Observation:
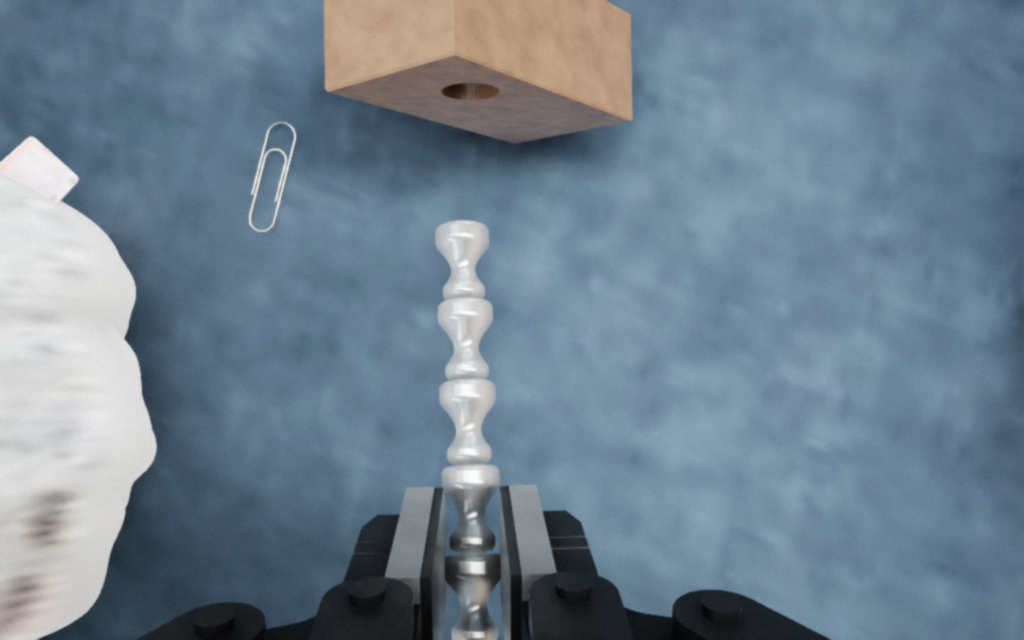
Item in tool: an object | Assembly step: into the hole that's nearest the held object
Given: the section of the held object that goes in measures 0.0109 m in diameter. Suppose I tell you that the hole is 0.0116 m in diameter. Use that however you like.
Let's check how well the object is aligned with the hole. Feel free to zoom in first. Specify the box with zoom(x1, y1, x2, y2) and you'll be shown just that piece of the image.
zoom(280, 0, 690, 410)
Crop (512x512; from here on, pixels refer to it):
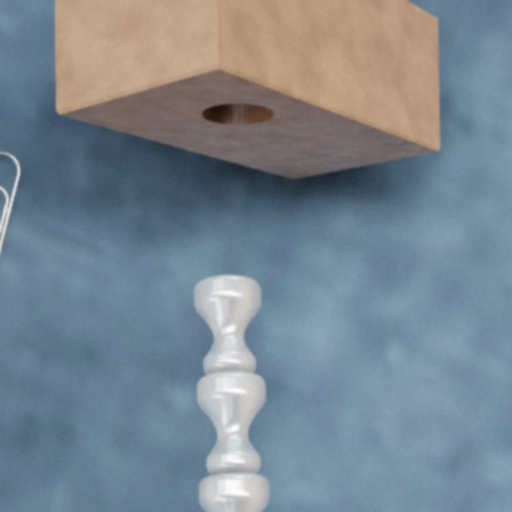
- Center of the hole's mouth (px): (237, 114)
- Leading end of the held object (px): (227, 284)
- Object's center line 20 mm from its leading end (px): (230, 403)
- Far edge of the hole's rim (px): (237, 124)
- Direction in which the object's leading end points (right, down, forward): [-0.04, -0.97, 0.25]
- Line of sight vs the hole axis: 74°
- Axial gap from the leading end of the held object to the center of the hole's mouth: 26.6 mm
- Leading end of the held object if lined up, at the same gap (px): (240, 280)
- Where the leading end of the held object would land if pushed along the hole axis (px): (224, 122)

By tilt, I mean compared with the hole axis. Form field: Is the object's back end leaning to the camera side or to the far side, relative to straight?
The back end leans 14° to the camera side.

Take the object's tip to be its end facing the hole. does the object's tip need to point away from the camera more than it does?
no

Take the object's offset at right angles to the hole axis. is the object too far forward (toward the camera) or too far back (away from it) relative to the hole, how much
too far back, 4.5 mm

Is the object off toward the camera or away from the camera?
away from the camera

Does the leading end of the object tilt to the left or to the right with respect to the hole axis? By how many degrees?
Left, 1°
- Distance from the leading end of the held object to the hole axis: 5.0 mm
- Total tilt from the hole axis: 14°
